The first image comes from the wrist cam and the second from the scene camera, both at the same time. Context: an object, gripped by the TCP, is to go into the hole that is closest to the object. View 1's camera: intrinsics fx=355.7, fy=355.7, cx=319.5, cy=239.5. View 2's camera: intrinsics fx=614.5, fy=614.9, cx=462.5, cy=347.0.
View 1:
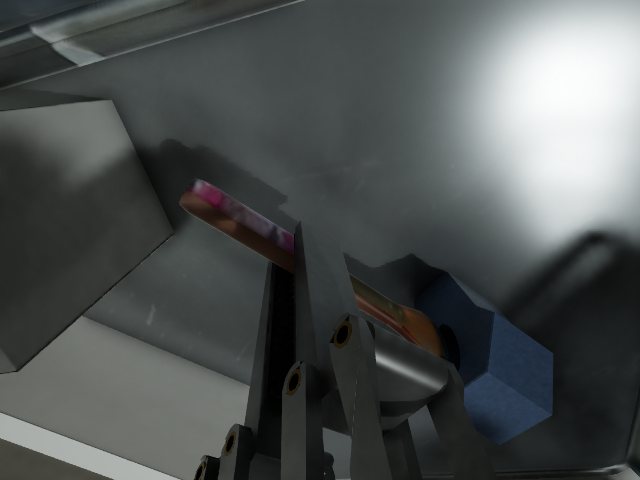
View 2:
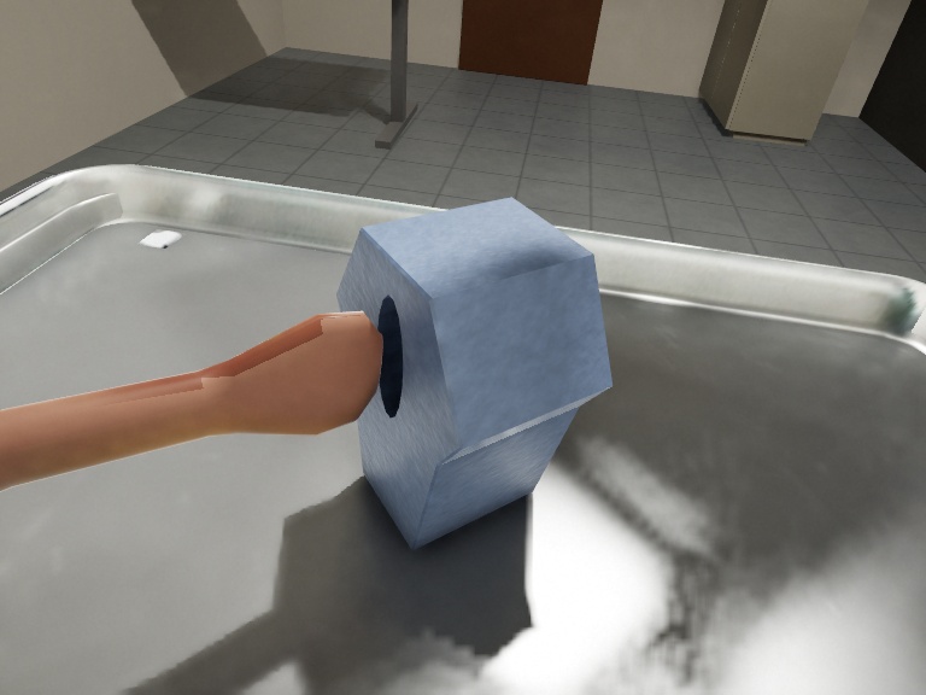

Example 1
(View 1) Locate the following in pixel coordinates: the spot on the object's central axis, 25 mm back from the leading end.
(407, 323)

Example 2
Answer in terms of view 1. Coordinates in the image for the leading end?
(443, 345)

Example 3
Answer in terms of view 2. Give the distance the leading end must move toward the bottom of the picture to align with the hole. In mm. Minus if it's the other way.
0

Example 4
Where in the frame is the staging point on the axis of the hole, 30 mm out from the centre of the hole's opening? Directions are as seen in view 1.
(403, 318)

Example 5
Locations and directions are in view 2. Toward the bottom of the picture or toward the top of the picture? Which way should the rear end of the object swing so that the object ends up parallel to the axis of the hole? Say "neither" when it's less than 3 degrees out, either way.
down

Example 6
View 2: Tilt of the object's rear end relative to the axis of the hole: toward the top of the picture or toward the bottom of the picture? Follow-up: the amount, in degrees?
up, 5 degrees

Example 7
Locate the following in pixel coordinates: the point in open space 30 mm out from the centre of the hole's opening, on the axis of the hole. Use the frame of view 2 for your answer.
(258, 402)

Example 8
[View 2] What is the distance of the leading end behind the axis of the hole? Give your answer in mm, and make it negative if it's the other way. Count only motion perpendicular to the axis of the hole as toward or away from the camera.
0

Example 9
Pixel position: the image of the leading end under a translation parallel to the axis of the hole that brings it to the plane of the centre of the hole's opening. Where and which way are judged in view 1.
(447, 348)

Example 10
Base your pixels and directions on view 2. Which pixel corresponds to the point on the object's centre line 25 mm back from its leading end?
(267, 390)

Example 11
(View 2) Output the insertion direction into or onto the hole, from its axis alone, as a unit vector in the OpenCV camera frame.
[0.84, -0.27, 0.47]

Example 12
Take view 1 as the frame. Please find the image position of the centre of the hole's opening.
(447, 347)

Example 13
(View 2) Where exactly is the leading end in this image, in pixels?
(378, 364)

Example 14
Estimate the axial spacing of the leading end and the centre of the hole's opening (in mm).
3 mm

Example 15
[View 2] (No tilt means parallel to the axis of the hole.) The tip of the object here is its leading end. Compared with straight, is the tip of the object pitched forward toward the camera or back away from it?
The tip is pitched back away from the camera.

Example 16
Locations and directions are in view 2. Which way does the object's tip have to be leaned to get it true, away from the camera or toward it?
Toward

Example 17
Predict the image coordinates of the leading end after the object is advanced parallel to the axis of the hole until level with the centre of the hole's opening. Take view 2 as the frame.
(390, 361)

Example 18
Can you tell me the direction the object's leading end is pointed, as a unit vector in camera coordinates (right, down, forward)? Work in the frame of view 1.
[0.81, 0.51, 0.28]

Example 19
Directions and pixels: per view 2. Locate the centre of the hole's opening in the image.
(389, 360)
